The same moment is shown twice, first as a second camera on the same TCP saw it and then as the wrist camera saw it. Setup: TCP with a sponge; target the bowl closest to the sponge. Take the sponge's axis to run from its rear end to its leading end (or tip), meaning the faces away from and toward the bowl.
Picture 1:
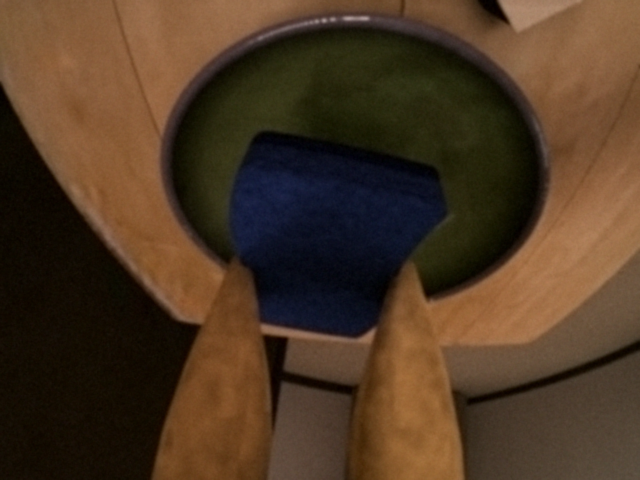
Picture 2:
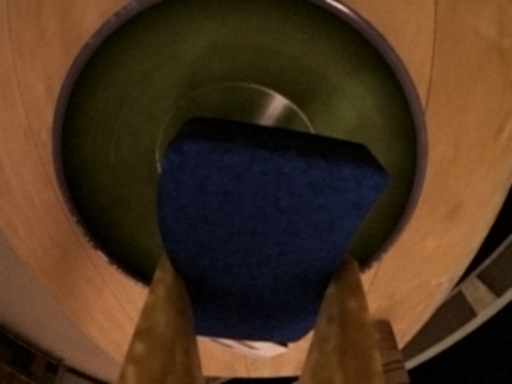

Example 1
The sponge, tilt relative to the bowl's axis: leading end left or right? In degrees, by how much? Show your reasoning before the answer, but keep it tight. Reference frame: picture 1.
Leading end at (324, 244)
20 mm back along its center line: (319, 282)
If it were straight, that would be at (319, 282)
The difference has a component of 0.1 px right
At about 2.34 px/mm, that's 0.1 / 2.34 = 0.0 mm
Its rear end leans asin(0.0 / 20) = 0° that way
Answer: 0 deg
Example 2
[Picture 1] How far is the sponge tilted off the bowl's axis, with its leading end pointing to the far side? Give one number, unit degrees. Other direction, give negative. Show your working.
If it were straight, the sponge would be seen about 54° from end-on
It's seen about 53° from end-on
Its rear end leans 54 - 53 = 1° to the near side, so its leading end points to the far side
Answer: 1
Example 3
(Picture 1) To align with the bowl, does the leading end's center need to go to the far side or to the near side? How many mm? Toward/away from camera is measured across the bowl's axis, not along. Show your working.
Picture 1: leading end at (324, 244), bowl at (352, 226)
Picture 2: leading end at (257, 247), bowl at (231, 207)
Let g be the gap along the axis, d the offset away from picture 1's camera, and s the offset to the right in picture 1
s ≈ -12.9 mm
In picture 1 it looks 9.1 mm out along the axis: 0.77 g + 0.64 d + 0.03 s = 9.1
In picture 2 it looks 16.6 mm out along the axis: 0.6 g - 0.79 d + 0.12 s = 16.6
Solving: g = 19.3 mm, d = -8.3 mm
Answer: far side, 8.3 mm
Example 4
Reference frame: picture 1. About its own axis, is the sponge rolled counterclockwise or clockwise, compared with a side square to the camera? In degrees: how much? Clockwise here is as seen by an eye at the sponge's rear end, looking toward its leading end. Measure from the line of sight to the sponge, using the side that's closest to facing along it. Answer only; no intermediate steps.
clockwise, 2 deg
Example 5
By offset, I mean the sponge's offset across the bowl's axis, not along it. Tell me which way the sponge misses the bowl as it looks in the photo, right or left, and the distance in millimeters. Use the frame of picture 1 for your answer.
Left, 12.9 millimeters
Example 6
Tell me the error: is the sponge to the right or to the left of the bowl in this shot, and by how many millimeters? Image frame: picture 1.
To the left, 12.9 millimeters
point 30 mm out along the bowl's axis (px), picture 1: (349, 276)
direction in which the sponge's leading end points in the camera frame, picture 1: [0.11, -0.78, 0.61]
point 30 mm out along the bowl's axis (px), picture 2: (225, 251)
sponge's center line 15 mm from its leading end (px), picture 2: (257, 273)
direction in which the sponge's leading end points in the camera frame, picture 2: [0.00, -0.56, 0.83]
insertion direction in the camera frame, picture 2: [0.00, -0.55, 0.84]
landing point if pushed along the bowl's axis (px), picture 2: (257, 220)
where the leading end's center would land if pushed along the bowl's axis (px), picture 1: (328, 214)
